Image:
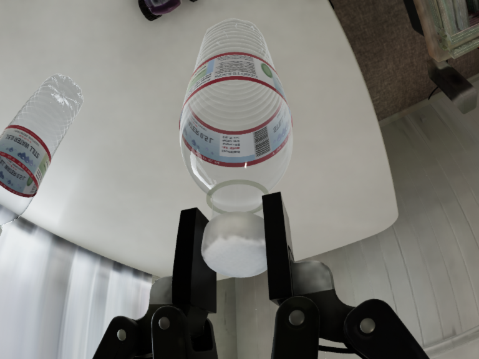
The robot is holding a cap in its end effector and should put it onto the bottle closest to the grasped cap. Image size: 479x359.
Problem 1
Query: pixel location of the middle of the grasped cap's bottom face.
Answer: (239, 236)
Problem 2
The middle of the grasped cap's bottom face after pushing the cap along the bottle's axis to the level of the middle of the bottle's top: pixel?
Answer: (238, 220)
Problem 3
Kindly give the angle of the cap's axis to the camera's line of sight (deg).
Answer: 49
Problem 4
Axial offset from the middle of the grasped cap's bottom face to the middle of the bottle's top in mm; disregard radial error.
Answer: 7 mm
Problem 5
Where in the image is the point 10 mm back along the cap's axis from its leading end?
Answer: (237, 256)
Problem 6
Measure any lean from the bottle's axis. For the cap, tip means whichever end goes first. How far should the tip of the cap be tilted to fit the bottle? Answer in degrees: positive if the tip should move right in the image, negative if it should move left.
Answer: -5°
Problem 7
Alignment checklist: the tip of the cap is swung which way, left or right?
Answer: right
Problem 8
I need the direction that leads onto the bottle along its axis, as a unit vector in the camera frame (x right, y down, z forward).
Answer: [-0.03, -0.78, 0.62]
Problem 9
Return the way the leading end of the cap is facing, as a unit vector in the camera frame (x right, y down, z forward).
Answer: [0.05, -0.58, 0.82]
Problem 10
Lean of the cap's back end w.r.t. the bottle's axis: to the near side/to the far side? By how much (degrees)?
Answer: 16° to the near side
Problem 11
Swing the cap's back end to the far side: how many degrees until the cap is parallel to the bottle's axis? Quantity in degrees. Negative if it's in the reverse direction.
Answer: 16
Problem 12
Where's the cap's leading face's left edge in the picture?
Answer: (204, 235)
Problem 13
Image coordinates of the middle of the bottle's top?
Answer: (238, 220)
